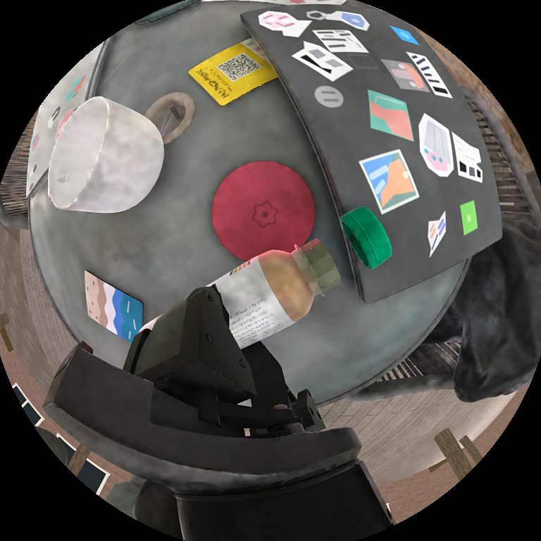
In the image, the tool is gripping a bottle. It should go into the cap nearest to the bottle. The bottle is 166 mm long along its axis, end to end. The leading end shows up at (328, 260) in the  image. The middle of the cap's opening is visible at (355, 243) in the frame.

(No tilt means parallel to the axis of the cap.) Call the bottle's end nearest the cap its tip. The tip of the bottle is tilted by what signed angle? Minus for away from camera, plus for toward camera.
-10°
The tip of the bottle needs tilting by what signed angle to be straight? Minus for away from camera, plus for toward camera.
+10°
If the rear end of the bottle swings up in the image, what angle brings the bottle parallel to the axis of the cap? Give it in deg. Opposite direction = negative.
0
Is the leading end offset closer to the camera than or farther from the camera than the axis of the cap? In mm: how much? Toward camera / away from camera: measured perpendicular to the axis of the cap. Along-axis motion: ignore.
Unclear from this view: probably between 4.0 mm closer and 16.0 mm farther. A closer look or another angle would help.
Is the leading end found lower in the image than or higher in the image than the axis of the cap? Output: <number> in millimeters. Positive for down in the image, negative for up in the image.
+0.1
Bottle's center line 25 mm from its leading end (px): (296, 278)
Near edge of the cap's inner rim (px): (358, 241)
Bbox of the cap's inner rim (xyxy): [341, 221, 368, 266]
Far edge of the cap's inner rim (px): (352, 245)
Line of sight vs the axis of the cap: 82°
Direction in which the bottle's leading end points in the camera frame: [0.86, -0.49, -0.12]
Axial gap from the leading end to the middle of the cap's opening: 21.5 mm
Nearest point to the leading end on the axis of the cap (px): (327, 260)
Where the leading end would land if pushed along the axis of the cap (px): (354, 244)
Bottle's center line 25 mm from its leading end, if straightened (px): (297, 277)
